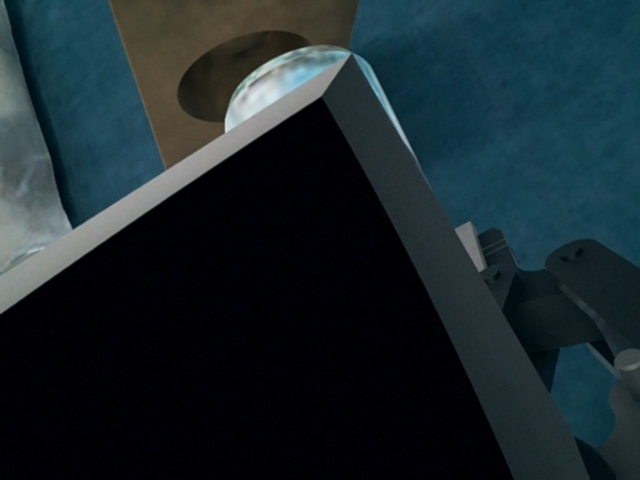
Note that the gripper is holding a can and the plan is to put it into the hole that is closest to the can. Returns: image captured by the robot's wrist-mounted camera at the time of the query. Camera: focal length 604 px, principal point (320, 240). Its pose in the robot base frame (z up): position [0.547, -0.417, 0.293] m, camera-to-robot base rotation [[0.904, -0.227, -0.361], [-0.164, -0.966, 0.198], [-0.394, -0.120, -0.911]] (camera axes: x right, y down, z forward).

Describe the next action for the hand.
Move the can 13.8 mm left and 15.8 mm away from the camera. Then slide it straight in.
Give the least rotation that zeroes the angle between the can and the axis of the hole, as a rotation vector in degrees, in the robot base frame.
[-1, 0, -1]
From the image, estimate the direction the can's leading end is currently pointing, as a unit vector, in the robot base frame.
[-0.23, 0.97, 0.02]
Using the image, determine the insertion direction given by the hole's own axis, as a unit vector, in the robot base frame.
[-0.22, 0.98, 0.00]
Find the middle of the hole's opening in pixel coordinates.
(248, 80)
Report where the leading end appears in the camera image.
(293, 90)
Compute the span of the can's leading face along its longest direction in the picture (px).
141
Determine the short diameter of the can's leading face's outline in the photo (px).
70
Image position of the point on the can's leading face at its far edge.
(303, 120)
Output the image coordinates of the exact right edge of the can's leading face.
(357, 62)
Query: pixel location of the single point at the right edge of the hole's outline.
(315, 53)
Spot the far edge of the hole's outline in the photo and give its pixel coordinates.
(263, 113)
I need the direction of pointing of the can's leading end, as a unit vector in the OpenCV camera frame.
[-0.38, -0.89, 0.26]
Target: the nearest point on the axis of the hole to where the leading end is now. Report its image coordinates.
(265, 124)
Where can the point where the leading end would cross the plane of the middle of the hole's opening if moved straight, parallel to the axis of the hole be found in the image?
(273, 43)
